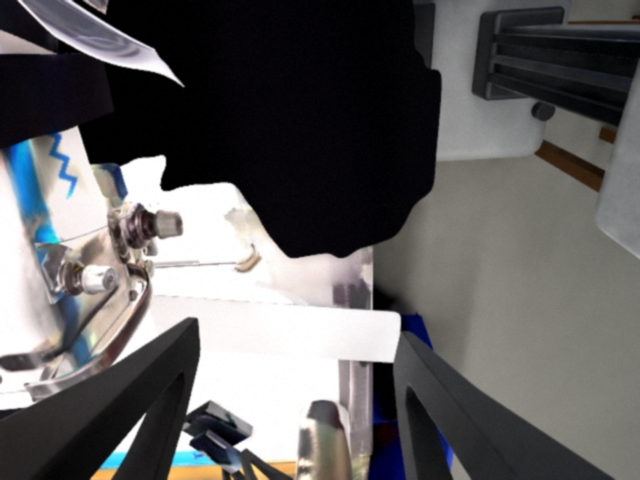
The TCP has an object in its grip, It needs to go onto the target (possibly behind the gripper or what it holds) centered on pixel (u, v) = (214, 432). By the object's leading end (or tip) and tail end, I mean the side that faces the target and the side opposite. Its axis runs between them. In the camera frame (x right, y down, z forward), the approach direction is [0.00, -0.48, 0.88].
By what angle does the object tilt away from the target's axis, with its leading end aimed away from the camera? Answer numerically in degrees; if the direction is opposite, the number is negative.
+3.5

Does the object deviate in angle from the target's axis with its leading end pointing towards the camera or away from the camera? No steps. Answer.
Away

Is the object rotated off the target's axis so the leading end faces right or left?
Right

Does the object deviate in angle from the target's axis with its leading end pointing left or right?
Right

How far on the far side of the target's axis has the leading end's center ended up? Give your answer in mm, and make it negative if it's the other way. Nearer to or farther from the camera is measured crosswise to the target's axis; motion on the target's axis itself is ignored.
+7.2

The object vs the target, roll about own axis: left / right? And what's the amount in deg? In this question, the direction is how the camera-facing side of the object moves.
Left, 1.4 degrees

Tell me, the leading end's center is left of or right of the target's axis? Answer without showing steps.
Right

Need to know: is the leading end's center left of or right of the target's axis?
Right

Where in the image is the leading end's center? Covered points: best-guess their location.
(220, 449)

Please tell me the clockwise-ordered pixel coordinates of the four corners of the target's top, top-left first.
(177, 428), (205, 407), (251, 436), (222, 454)

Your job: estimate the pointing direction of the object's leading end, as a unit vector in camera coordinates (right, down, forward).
[0.06, -0.41, 0.91]

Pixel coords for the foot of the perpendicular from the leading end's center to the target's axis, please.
(211, 444)

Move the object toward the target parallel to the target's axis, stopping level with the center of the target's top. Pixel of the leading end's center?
(223, 437)
